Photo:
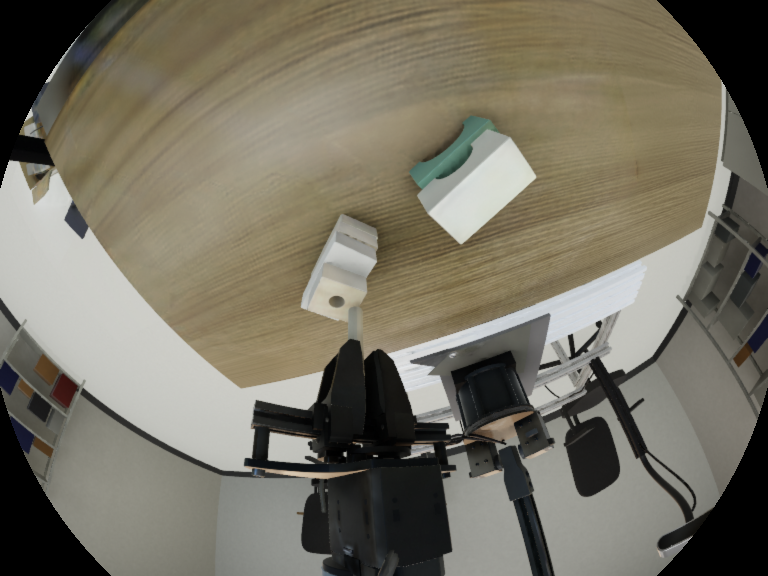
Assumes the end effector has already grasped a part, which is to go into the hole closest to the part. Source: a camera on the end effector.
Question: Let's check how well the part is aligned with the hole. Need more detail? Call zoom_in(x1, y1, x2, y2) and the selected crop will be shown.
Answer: zoom_in(310, 270, 410, 370)
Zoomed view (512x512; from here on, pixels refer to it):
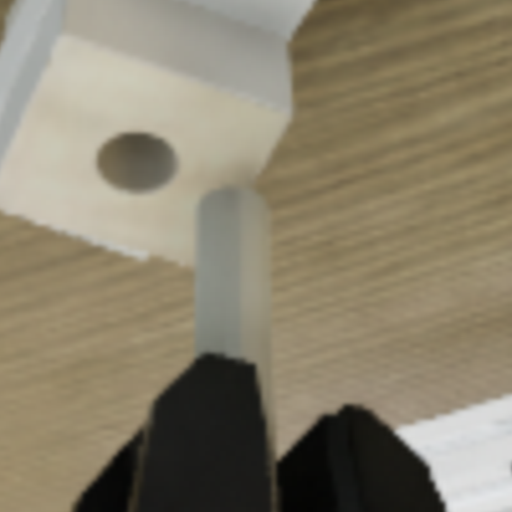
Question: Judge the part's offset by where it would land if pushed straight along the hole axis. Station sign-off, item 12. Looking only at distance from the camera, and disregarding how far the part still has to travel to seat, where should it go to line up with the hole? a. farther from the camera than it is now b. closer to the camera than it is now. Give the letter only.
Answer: b
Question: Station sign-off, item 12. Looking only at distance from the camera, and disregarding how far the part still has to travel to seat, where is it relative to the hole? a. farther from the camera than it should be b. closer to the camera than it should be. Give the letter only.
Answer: a
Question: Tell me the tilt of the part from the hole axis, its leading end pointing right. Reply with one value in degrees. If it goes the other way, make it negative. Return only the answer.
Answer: 1
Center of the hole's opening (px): (137, 164)
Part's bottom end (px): (232, 209)
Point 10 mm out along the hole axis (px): (134, 222)
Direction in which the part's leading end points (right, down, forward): [-0.07, -0.72, 0.69]
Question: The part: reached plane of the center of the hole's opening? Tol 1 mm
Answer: No
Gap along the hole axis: 4 mm
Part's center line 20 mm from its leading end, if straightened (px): (237, 335)
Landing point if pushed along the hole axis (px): (231, 187)
